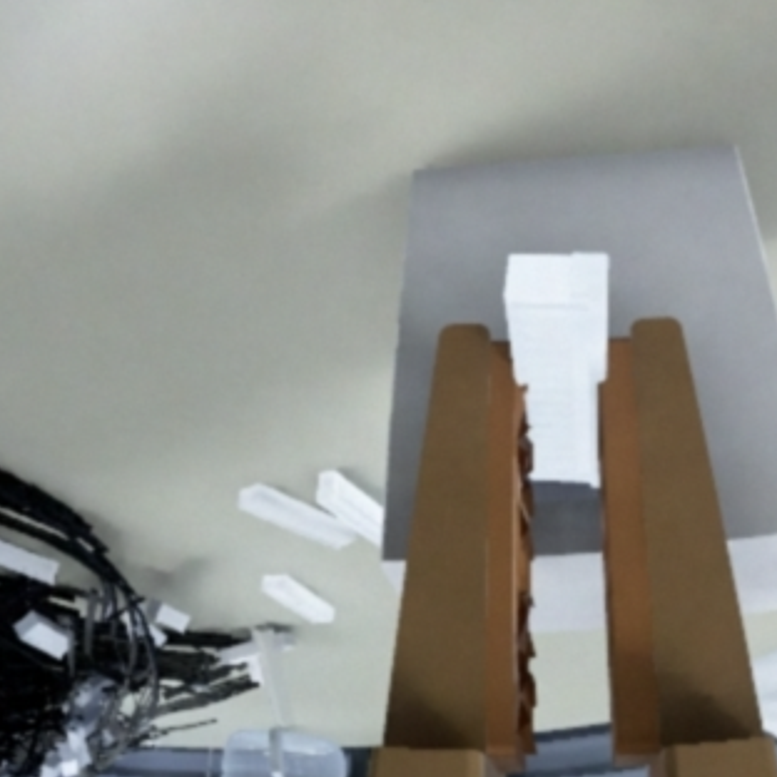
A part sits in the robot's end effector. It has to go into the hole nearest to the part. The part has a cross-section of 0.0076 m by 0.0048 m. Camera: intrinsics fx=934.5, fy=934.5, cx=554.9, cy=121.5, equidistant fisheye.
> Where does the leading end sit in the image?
[567, 465]
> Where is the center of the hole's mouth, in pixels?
[551, 472]
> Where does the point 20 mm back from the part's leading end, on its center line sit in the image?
[561, 357]
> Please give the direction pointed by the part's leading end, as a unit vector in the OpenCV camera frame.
[0.04, 0.74, 0.67]
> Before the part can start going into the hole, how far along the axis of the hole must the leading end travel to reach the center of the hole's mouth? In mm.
8 mm
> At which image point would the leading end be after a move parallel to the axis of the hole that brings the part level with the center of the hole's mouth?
[571, 498]
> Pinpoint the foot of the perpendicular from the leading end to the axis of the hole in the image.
[545, 439]
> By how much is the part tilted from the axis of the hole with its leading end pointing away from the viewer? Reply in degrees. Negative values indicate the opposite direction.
1
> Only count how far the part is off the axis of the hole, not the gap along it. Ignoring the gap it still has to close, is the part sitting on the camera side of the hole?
Yes
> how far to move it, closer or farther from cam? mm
farther, 3 mm
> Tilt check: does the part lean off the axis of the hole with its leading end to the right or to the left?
Left
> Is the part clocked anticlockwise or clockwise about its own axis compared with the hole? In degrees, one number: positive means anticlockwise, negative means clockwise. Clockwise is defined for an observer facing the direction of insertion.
-6
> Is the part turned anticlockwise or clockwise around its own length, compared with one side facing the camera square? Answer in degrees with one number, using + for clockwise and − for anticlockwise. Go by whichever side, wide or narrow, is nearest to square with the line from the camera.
7
